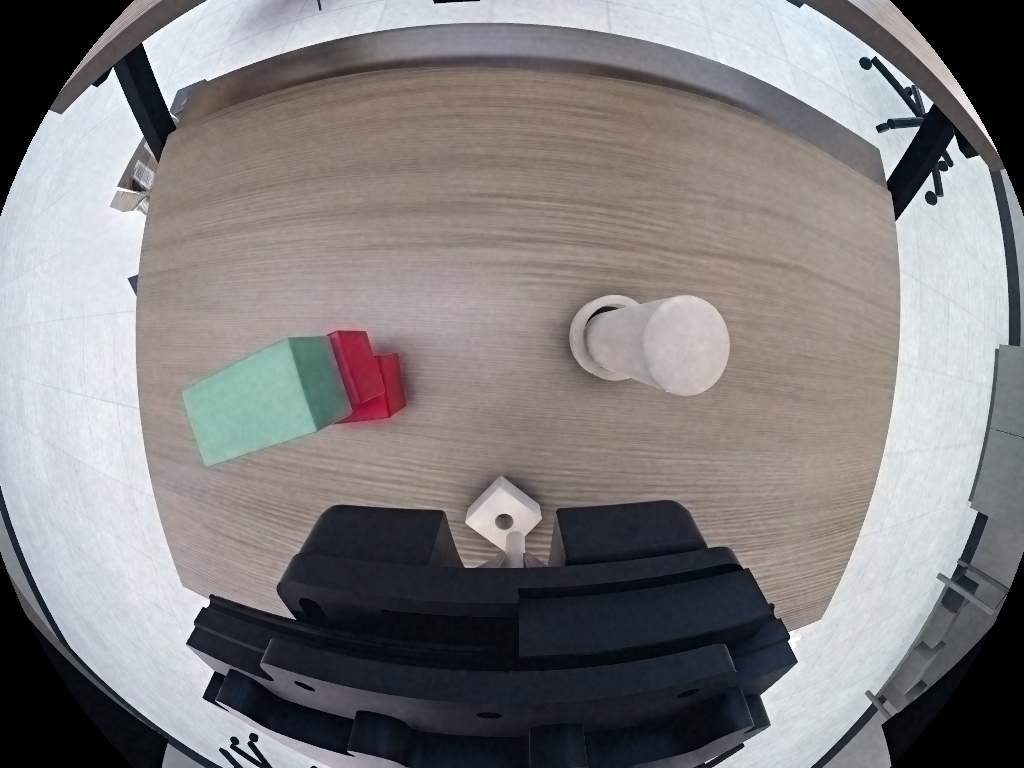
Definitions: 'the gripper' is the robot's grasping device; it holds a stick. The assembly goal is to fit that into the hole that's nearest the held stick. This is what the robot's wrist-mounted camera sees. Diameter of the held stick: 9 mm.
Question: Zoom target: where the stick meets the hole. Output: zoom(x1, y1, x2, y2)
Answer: zoom(460, 490, 560, 590)
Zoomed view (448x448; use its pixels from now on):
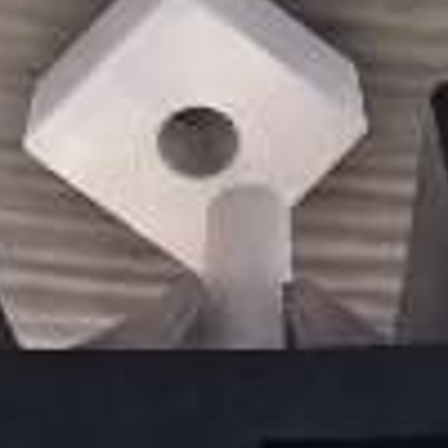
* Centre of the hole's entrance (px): (198, 144)
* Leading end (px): (247, 218)
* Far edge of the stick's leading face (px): (247, 255)
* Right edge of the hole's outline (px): (239, 144)
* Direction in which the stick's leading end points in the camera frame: [0.02, -0.02, 1.00]
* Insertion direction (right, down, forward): [0.00, -0.13, 0.99]
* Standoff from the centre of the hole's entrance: 16.6 mm
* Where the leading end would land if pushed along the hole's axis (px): (246, 146)
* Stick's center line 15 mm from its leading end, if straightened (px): (249, 294)

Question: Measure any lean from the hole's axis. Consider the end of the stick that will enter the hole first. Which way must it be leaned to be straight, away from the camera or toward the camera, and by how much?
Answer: Toward the camera, 6.4°
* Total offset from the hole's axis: 5.5 mm
